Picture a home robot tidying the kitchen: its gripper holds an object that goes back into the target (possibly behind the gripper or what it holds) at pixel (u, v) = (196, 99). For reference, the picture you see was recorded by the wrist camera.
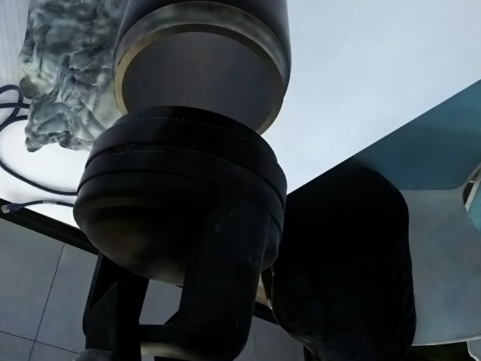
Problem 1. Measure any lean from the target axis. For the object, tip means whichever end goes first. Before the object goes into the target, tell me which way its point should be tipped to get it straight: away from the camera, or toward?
Away

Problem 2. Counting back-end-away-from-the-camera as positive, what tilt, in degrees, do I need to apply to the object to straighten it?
-9 degrees

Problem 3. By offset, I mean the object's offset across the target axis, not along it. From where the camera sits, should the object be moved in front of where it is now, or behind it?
behind

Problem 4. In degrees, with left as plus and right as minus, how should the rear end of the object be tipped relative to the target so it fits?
-5°

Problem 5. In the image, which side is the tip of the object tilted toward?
Right

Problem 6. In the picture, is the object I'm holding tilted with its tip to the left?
No
